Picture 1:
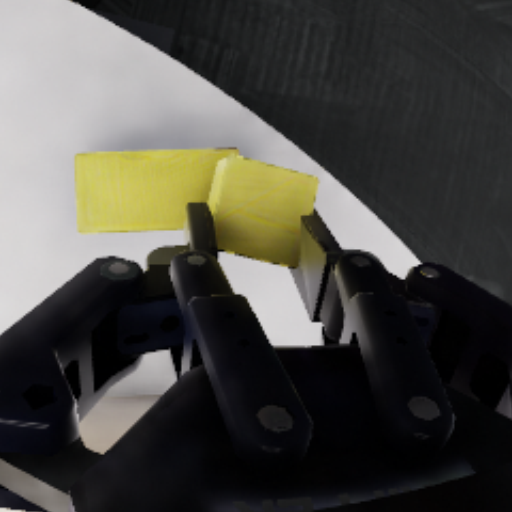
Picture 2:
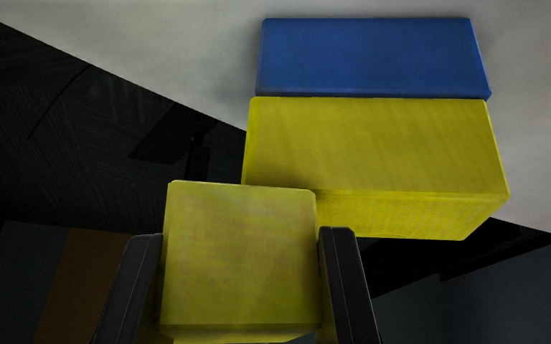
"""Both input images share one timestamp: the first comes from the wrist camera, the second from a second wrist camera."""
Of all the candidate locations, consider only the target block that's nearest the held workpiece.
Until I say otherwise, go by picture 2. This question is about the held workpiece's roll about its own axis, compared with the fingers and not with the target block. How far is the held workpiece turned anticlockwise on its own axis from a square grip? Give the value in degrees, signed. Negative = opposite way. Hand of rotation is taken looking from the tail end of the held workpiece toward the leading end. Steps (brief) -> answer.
Across its leading end, its midline runs from (168, 207) to (297, 214)
Square in the fingers, that would run from (170, 212) to (299, 209)
So it's rolled about 12° clockwise
Answer: -12
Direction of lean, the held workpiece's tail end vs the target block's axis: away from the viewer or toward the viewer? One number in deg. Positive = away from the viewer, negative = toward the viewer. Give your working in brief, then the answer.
If it were straight, the held workpiece would be seen about 67° from end-on
It's seen about 67° from end-on
Its tail end leans 67 - 67 = 0°
Answer: 0
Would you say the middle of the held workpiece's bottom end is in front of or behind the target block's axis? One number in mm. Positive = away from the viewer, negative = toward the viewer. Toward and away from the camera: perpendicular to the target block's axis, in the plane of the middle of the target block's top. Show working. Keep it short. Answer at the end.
Leading end at (235, 211), target block at (364, 218)
Gap along the axis ≈ 2.7 mm
Pushed straight on, it lands at (236, 200)
Its miss has a component of 13.8 px toward the viewer
Scale that way ≈ 1.64 px/mm
Offset = 13.8 / 1.64 = 8.4 mm
Answer: -8.4
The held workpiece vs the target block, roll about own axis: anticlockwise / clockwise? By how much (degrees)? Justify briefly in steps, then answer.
Across its leading end, its midline runs from (168, 207) to (297, 214)
Matched to the target block, that would run from (171, 214) to (300, 207)
So it's rolled about 16° clockwise
Answer: clockwise, 16 degrees
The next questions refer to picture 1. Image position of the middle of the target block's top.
(159, 190)
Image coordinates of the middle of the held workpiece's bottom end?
(248, 210)
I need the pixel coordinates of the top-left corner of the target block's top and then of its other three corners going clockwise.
(73, 152), (240, 147), (243, 227), (76, 235)
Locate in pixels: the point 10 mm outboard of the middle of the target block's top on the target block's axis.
(162, 190)
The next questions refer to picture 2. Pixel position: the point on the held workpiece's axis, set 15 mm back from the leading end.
(234, 275)
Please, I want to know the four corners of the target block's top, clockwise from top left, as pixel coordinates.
(238, 189), (516, 197), (464, 241), (251, 234)
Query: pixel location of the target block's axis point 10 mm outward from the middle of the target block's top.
(366, 257)
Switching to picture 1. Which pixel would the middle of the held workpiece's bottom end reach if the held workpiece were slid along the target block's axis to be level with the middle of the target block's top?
(246, 210)
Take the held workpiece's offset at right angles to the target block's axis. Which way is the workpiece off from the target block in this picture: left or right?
right
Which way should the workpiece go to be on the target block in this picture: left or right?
left
